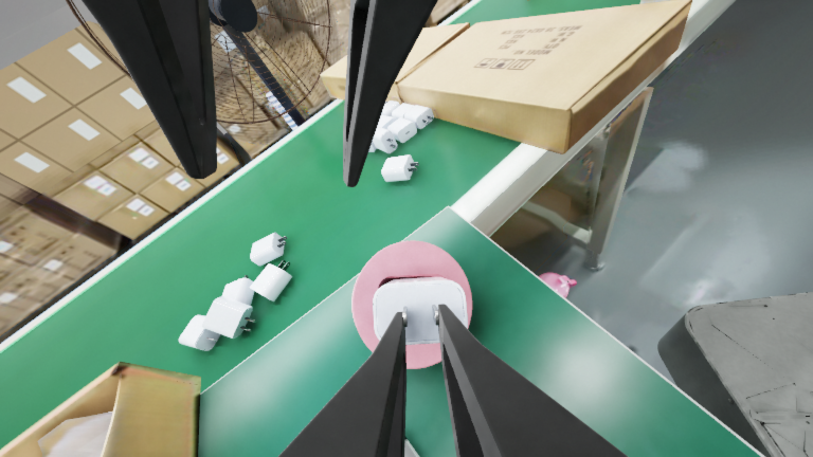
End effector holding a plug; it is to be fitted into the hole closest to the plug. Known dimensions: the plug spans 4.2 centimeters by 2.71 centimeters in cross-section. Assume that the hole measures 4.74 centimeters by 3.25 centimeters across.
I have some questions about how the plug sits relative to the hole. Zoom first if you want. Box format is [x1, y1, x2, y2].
[320, 190, 500, 370]
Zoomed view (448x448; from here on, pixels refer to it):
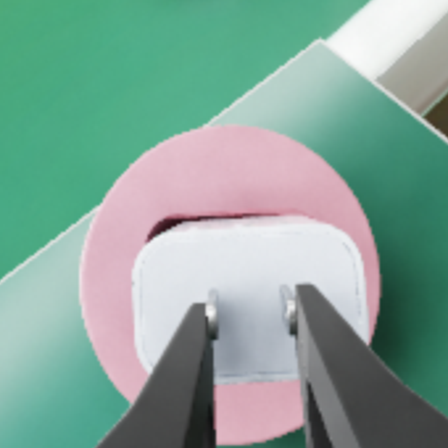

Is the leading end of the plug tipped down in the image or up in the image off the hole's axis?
Up

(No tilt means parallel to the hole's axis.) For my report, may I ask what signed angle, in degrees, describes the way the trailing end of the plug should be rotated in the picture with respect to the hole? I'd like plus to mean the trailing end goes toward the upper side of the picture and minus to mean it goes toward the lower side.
+6°

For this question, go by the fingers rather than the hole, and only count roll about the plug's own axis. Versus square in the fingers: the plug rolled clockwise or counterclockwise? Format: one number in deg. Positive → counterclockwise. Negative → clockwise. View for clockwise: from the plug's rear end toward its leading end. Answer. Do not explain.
+1

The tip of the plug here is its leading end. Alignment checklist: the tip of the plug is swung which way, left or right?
right

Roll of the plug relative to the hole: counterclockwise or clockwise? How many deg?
0 degrees
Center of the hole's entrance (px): (238, 275)
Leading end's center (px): (245, 274)
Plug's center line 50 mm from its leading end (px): (250, 311)
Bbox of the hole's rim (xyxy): [141, 205, 333, 353]
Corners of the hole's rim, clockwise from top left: (141, 215), (319, 205), (333, 334), (147, 353)
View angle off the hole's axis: 15 degrees

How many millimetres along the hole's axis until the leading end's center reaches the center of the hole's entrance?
Hard to tell when looking along the axis: about 0 to 12 mm. A look from the side would help.
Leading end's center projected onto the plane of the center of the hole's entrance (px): (238, 274)
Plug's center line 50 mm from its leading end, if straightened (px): (322, 276)
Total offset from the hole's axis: 0.2 mm
